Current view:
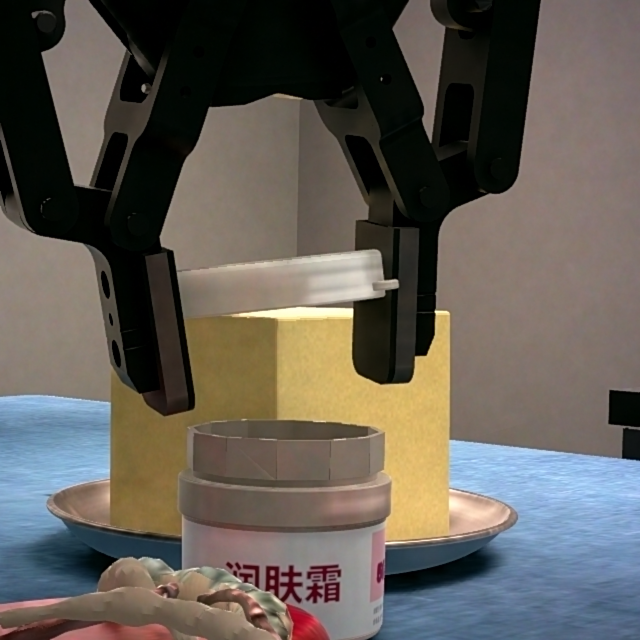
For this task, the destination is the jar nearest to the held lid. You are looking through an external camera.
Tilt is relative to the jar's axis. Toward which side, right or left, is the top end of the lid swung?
left
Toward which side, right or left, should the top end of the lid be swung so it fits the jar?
right
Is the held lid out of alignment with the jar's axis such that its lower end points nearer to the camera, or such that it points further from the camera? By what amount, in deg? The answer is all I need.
nearer, 1 deg
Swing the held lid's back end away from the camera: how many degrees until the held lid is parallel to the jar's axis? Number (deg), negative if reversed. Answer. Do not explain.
-1
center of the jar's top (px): (285, 429)
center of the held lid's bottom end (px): (273, 307)
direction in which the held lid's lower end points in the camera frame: [0.11, 0.99, 0.03]
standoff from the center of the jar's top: 28 mm
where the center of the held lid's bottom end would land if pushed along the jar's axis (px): (271, 429)
